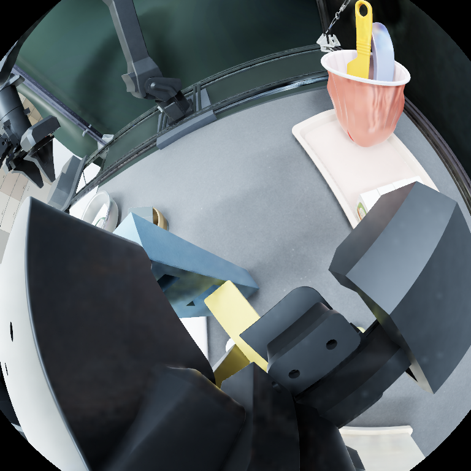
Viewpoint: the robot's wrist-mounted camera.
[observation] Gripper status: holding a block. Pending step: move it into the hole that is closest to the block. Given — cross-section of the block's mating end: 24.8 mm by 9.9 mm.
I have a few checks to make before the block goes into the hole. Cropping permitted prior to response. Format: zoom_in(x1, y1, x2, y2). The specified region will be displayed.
zoom_in(180, 250, 280, 350)
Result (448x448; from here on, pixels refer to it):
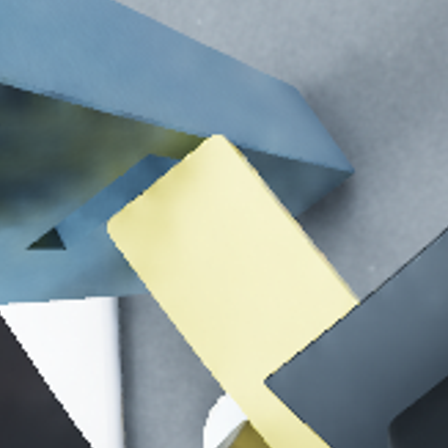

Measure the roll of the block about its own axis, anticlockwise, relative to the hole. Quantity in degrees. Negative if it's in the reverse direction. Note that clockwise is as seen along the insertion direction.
-11

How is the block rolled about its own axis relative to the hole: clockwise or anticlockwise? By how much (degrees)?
clockwise, 11°

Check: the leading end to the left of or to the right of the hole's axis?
right

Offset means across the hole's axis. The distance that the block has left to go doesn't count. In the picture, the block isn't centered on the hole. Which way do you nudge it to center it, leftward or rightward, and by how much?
Leftward, 11.2 mm

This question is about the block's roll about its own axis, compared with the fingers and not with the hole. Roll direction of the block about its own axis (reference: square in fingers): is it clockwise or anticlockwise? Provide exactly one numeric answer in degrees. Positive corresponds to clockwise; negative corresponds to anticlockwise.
+9

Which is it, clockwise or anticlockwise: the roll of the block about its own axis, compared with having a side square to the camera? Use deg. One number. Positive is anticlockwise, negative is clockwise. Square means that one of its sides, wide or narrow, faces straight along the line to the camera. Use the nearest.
+8

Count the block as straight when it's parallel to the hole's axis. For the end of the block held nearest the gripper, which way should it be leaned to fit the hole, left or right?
left
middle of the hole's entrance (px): [104, 205]
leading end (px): [168, 181]
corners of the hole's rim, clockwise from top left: [24, 249], [148, 153], [184, 160], [66, 249]
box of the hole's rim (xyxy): [24, 153, 184, 249]
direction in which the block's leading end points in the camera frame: [-0.60, -0.68, 0.42]
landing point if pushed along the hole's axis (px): [163, 174]
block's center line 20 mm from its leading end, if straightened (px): [230, 280]
